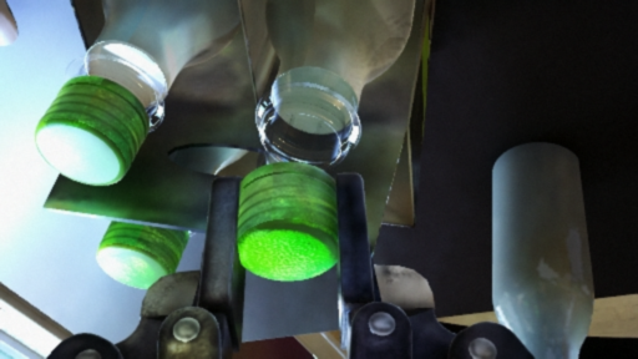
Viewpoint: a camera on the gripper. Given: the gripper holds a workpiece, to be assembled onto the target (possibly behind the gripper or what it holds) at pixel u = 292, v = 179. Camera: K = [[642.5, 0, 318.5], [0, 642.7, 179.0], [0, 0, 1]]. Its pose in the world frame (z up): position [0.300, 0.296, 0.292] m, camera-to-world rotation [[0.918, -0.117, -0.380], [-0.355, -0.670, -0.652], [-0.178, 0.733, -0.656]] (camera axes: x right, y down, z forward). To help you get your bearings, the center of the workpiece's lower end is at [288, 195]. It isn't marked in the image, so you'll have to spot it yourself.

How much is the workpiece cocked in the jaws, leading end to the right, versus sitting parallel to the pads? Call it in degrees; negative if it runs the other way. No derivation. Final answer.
-0.4
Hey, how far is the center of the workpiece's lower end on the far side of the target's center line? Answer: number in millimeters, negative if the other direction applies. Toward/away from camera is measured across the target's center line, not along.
0.3
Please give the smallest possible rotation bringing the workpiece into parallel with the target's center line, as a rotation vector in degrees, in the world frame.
[-5, -11, 0]
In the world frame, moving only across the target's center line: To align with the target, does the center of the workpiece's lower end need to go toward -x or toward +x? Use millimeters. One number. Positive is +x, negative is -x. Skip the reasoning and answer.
0.1
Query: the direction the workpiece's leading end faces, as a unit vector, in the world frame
[-0.19, 0.09, -0.98]
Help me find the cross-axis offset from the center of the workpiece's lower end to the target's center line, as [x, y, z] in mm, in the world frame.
[0.1, 0.3, 0.0]
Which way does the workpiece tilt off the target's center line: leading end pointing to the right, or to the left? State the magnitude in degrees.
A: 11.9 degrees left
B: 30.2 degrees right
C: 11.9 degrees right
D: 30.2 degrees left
A
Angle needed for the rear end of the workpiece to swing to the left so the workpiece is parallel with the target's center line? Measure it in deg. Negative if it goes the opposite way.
11.9
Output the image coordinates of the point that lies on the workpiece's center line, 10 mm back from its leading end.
[288, 227]
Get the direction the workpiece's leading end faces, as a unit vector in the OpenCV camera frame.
[-0.03, -0.75, 0.66]
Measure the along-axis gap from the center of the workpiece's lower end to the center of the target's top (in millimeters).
5.1
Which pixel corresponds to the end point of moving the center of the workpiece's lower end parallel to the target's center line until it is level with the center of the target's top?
[292, 180]
